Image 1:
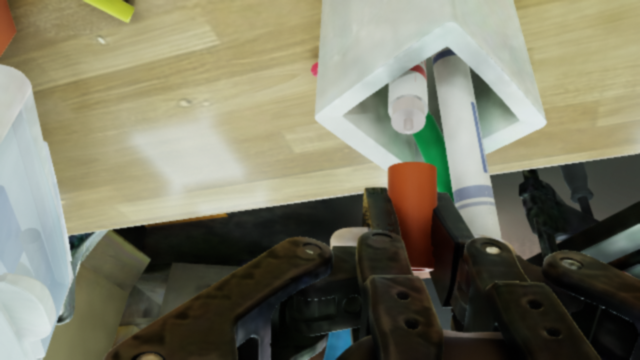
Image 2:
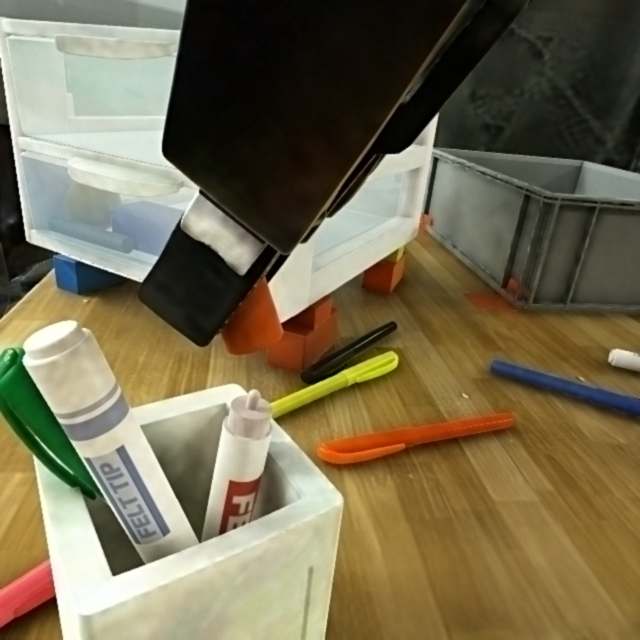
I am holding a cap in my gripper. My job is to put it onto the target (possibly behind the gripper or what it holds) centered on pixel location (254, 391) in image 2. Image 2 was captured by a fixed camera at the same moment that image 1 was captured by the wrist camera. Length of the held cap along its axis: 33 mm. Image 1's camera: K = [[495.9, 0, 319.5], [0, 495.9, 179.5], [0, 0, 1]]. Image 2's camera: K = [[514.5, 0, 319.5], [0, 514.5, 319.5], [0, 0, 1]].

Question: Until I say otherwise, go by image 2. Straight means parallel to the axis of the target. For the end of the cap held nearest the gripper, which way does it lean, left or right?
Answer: left

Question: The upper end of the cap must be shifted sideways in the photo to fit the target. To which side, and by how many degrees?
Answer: Right, 20°

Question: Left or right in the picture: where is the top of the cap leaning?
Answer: Left

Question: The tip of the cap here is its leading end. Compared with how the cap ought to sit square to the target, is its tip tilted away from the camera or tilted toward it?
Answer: Toward it

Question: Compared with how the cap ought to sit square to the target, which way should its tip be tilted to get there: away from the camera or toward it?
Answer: Away from the camera
